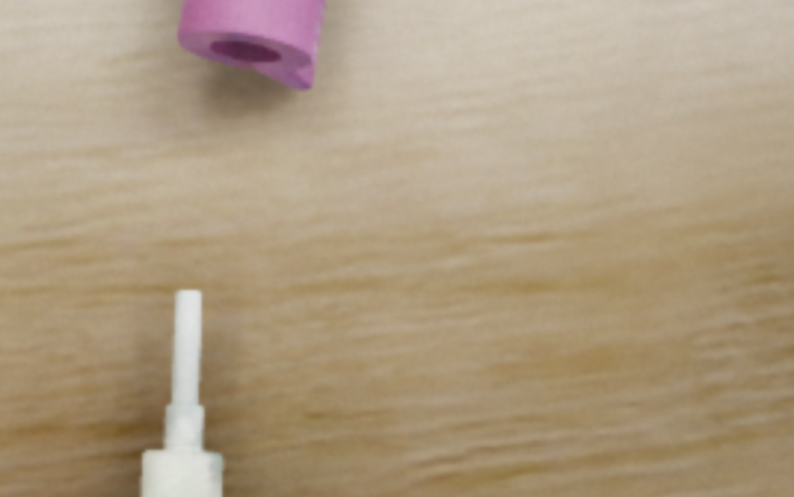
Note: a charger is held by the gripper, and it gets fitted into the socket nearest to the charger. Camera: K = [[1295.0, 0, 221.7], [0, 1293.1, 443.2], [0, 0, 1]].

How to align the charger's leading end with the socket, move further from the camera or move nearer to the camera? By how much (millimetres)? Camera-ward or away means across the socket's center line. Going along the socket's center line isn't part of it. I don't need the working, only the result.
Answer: 2.3 mm nearer
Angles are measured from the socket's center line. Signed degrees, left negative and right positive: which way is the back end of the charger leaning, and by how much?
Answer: +6°
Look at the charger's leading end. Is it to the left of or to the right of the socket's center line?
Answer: left
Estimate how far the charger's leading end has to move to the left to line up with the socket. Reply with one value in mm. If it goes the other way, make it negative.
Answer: -2.6
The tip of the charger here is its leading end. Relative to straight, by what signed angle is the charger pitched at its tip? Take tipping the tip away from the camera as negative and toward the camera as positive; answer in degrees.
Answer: -15°
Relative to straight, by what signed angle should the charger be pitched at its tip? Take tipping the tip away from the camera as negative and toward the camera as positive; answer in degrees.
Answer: +15°
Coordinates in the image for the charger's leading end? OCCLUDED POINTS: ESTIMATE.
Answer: [188, 293]
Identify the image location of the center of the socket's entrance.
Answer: [245, 51]
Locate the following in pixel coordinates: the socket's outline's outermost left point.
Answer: [208, 45]
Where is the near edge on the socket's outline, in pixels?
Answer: [246, 42]
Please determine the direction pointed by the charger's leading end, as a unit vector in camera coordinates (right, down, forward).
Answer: [0.03, -0.98, 0.20]
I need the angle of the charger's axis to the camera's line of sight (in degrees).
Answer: 72
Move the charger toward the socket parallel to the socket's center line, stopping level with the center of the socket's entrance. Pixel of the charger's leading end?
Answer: [225, 52]
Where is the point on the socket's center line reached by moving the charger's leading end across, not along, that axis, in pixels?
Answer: [207, 295]
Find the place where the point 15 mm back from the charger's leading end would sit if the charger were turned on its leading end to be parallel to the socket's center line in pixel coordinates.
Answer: [173, 397]
